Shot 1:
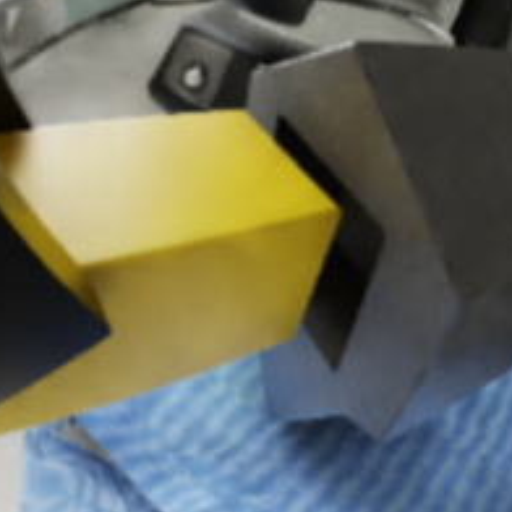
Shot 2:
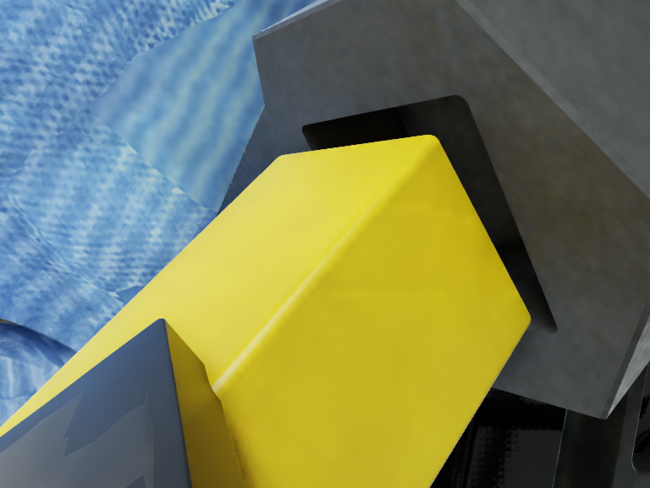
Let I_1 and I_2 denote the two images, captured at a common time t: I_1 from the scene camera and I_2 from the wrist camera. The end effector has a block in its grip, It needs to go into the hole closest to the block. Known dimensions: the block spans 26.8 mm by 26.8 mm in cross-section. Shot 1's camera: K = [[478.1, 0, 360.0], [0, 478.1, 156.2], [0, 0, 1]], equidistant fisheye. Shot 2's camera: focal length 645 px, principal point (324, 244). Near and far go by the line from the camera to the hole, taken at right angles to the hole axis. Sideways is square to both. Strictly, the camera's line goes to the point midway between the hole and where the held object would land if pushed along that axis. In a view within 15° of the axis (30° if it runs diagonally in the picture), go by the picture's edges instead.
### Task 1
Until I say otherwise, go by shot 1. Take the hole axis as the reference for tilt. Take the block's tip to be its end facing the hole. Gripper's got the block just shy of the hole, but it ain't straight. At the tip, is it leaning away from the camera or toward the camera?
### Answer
Away
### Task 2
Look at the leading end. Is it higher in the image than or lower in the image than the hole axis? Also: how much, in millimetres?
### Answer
higher, 4.5 mm
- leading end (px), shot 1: (269, 224)
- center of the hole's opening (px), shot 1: (305, 245)
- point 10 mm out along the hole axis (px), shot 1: (249, 257)
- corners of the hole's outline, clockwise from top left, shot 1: (278, 110), (387, 233), (335, 375), (257, 251)
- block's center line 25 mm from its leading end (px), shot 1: (114, 258)
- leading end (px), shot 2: (401, 231)
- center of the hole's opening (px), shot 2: (418, 221)
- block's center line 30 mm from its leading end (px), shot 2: (243, 425)
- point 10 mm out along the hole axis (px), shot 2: (367, 264)
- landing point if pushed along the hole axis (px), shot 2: (431, 205)
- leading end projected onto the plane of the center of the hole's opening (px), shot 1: (302, 217)
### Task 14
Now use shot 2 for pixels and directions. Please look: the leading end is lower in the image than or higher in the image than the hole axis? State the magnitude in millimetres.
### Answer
higher, 0.5 mm
